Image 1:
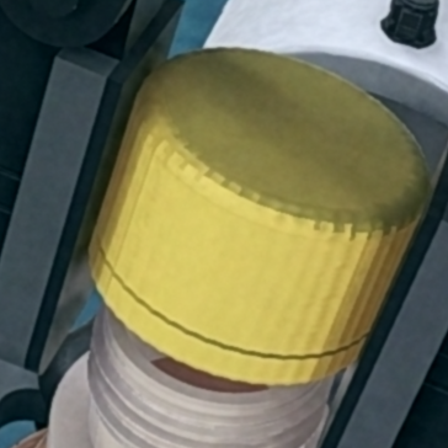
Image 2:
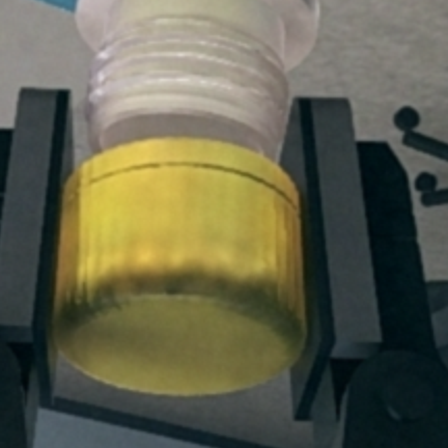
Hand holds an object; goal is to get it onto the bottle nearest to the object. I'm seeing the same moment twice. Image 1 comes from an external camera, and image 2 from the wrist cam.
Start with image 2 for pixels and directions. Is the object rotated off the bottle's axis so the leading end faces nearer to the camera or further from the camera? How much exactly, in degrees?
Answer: 9° further

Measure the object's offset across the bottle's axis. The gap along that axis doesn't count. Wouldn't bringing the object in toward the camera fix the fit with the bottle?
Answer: Yes

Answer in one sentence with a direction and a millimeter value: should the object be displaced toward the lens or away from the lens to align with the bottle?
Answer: It should be displaced 2 mm toward the lens.

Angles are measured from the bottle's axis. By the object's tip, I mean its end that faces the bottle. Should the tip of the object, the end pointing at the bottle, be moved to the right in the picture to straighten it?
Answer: Yes

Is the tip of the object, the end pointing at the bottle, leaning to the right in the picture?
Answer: No
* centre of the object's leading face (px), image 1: (231, 290)
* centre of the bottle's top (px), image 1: (222, 318)
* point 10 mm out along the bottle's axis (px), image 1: (237, 253)
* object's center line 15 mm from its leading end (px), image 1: (273, 177)
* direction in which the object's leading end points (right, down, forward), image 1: [-0.38, 0.72, 0.58]
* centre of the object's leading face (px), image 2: (178, 200)
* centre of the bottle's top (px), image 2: (180, 151)
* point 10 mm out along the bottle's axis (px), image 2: (172, 221)
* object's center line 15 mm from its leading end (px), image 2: (177, 304)
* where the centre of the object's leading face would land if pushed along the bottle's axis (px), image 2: (183, 157)
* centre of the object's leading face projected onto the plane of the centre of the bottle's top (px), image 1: (222, 331)

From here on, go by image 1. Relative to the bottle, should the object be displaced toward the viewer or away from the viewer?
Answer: Away from the viewer

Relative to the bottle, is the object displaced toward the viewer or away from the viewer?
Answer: Toward the viewer
